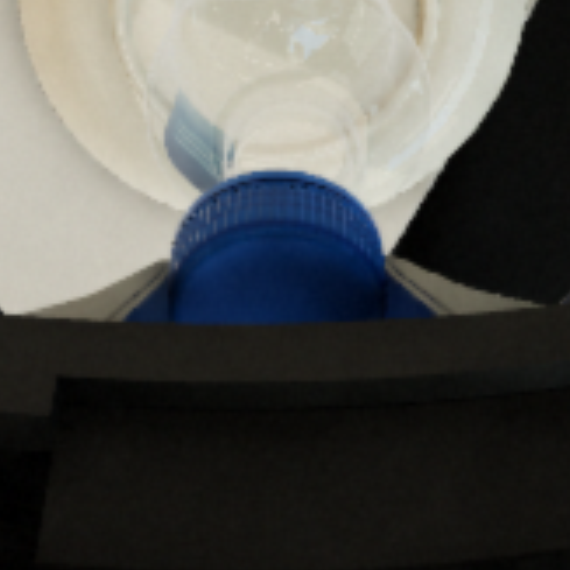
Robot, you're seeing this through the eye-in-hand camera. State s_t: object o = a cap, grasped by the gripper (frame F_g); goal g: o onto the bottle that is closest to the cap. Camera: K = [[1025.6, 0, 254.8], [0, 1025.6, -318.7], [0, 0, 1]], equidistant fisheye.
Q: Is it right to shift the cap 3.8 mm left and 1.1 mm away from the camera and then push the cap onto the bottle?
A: Not yet. That move goes the wrong way. Swing the cap's tail end 6° toward the camera, pivoting on its leading end. Shift the cap 3.8 mm right and 1.1 mm away from the camera. Then slide it straight on.

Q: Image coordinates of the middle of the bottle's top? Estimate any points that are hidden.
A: (294, 177)

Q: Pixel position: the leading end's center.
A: (277, 256)

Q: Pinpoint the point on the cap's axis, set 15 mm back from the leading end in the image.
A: (276, 311)

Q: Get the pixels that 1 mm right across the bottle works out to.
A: 5.4

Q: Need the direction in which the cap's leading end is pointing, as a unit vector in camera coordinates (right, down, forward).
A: [0.03, -0.02, 1.00]

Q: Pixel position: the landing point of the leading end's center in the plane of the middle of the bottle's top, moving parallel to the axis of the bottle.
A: (273, 173)

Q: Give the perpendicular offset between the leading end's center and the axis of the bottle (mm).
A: 4.0 mm

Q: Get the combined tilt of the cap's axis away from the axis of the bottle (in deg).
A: 6°
